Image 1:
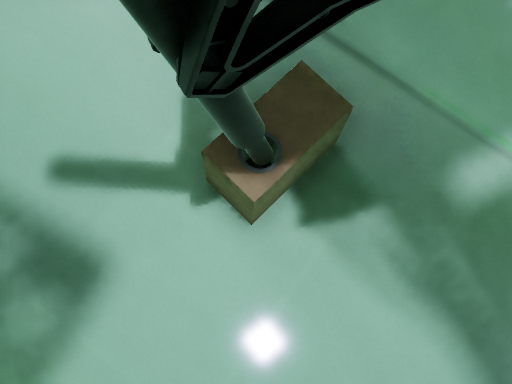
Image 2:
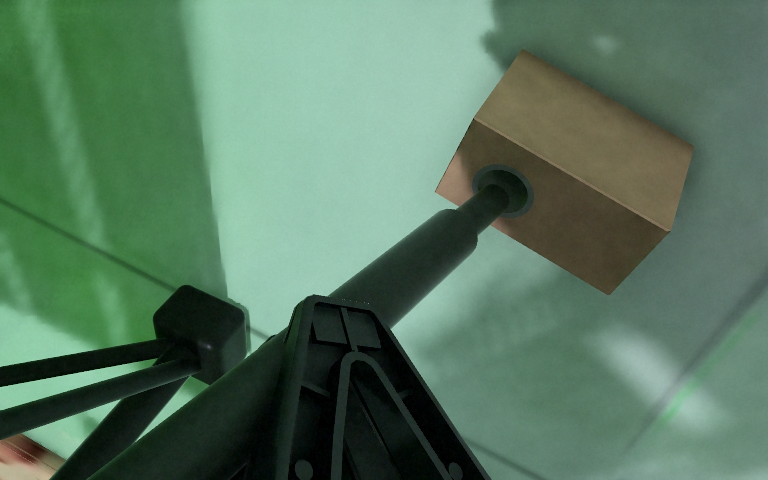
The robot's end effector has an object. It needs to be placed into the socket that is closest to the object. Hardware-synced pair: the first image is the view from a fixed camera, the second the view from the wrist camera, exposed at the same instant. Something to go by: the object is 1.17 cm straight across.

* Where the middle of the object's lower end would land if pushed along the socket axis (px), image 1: (262, 156)
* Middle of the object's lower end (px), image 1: (262, 155)
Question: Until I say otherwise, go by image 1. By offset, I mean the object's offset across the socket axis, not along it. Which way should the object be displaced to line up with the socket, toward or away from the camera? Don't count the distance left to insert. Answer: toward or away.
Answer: away
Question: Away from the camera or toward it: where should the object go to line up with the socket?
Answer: Away from it
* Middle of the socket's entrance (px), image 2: (502, 191)
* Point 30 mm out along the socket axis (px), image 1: (264, 118)
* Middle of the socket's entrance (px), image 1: (260, 151)
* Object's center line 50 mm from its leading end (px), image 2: (390, 286)
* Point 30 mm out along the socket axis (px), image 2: (457, 270)
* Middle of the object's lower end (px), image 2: (495, 198)
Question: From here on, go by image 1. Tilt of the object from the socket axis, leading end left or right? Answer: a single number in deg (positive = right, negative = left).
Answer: +15
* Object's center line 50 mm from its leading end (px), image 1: (222, 95)
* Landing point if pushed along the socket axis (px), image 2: (497, 195)
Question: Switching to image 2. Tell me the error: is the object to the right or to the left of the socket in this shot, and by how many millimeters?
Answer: To the left, 0.7 millimeters
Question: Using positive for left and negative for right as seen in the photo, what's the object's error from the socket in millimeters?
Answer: +0.7 mm
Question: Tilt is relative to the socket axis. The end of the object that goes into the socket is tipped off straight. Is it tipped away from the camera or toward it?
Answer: away
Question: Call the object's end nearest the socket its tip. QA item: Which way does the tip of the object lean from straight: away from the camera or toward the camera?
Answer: The tip leans 11° away from the camera.
